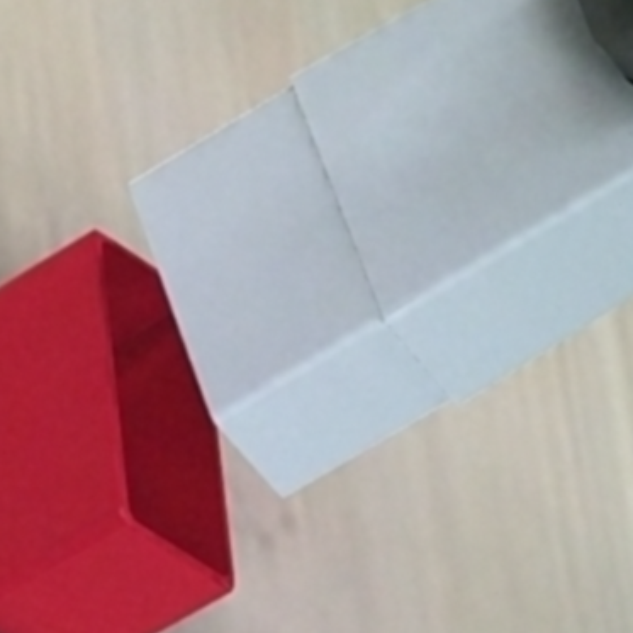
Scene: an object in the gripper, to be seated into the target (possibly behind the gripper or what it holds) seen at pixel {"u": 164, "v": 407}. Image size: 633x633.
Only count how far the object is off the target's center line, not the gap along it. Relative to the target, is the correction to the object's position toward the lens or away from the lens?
Away from the lens
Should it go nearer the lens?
No
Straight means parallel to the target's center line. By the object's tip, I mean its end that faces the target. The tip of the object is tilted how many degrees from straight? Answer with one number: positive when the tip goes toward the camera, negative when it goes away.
+17°
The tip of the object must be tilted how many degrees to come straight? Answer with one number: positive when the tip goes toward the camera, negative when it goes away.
-17°
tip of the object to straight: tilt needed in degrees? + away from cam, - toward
+17°
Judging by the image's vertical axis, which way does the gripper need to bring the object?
Down
